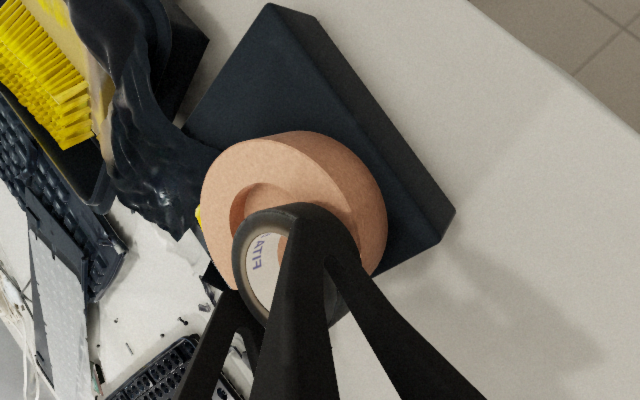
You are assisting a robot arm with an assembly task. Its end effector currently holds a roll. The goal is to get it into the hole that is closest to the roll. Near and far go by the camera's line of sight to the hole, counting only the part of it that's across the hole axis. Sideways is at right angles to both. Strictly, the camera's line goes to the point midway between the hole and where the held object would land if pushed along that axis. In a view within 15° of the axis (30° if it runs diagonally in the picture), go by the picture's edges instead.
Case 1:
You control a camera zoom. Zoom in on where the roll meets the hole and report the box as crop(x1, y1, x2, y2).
crop(200, 60, 540, 400)
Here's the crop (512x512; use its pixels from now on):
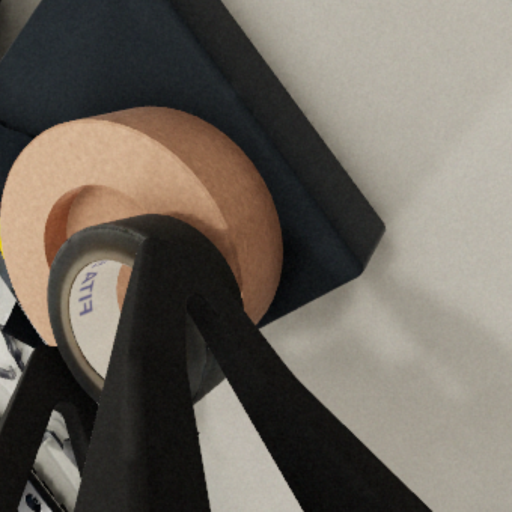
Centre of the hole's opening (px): (104, 268)
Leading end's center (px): (160, 309)
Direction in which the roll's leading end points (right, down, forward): [0.57, -0.17, 0.81]
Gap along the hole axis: 10.6 mm
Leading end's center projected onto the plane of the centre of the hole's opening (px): (180, 293)
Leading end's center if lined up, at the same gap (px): (82, 282)
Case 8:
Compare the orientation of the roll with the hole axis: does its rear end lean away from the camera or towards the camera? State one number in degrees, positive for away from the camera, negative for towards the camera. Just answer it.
0
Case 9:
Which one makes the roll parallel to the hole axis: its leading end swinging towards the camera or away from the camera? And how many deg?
0°
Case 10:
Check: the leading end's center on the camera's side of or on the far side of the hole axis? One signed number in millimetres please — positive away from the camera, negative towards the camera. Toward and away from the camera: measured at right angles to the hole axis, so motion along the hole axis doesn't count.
-18.8
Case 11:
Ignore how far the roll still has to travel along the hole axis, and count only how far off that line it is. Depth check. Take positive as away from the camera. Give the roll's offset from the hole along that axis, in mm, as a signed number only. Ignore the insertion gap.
-18.8
